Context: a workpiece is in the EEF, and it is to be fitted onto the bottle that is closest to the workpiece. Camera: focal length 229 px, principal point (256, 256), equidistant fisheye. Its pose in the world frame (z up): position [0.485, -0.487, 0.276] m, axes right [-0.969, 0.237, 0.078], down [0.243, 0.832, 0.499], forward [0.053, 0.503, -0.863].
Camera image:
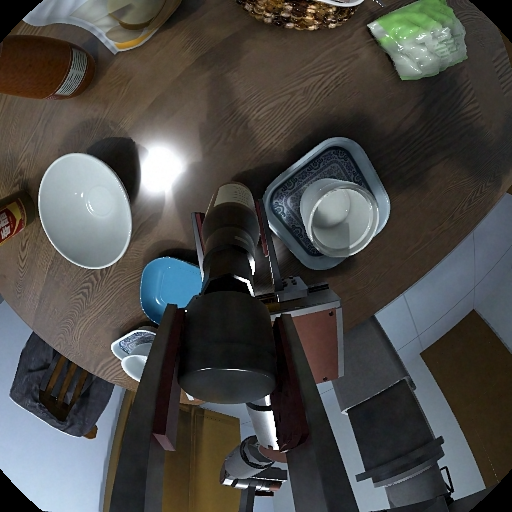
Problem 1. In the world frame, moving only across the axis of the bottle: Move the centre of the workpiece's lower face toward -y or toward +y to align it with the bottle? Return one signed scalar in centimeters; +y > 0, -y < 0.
0.8

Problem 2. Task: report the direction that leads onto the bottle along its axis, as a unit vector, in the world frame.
[0.00, 0.00, -1.00]

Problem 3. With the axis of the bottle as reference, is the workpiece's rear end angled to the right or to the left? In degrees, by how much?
0 deg

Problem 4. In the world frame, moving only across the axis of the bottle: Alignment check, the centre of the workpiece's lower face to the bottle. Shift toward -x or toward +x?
+x

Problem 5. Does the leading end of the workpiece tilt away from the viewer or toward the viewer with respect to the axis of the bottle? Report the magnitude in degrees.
5 deg toward

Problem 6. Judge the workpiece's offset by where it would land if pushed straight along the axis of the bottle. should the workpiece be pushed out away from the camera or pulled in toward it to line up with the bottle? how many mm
pushed out away from the camera, 8 mm

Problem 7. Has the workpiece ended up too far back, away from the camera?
No

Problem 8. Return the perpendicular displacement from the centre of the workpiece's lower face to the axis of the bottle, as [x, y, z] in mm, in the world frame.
[3.1, 7.7, 0.0]

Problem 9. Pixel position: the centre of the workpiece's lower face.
(228, 321)

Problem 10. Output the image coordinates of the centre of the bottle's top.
(227, 295)

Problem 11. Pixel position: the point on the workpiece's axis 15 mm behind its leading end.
(227, 356)

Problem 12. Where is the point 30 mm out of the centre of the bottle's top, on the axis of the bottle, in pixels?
(226, 345)

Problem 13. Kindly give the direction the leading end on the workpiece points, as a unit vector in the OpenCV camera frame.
[-0.08, -0.57, 0.82]

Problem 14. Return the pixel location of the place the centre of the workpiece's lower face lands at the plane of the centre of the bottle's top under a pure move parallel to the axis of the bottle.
(229, 281)

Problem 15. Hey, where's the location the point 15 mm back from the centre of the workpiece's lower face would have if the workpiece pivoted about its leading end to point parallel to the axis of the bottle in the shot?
(227, 354)

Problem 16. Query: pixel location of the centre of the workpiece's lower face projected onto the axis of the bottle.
(226, 335)
